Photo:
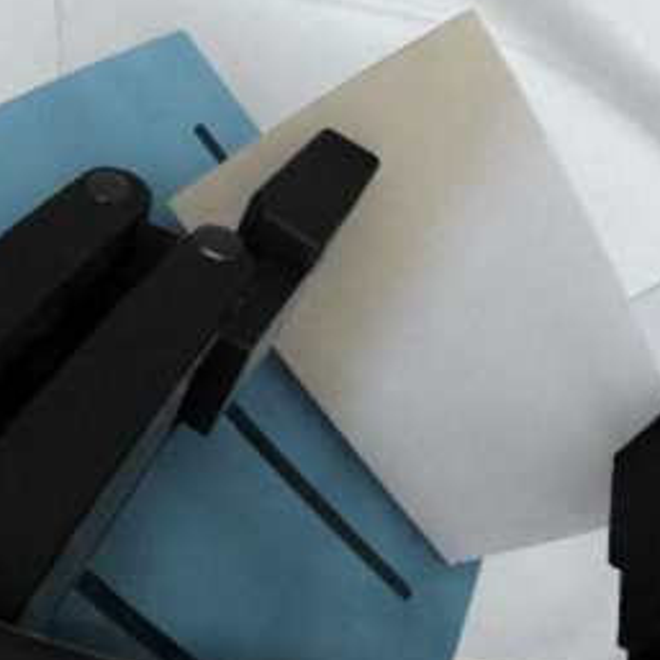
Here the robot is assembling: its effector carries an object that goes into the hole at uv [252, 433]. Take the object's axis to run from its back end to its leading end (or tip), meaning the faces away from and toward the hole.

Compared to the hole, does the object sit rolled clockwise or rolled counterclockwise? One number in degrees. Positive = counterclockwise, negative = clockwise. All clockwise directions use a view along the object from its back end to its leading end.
1
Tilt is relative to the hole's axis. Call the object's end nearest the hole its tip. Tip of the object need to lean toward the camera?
No
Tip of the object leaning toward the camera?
Yes
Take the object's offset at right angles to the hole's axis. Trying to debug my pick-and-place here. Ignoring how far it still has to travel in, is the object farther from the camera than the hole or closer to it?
Farther
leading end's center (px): (326, 412)
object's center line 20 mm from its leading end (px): (446, 368)
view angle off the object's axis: 55 degrees
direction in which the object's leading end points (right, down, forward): [-0.82, 0.36, 0.46]
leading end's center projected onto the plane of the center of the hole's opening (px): (310, 417)
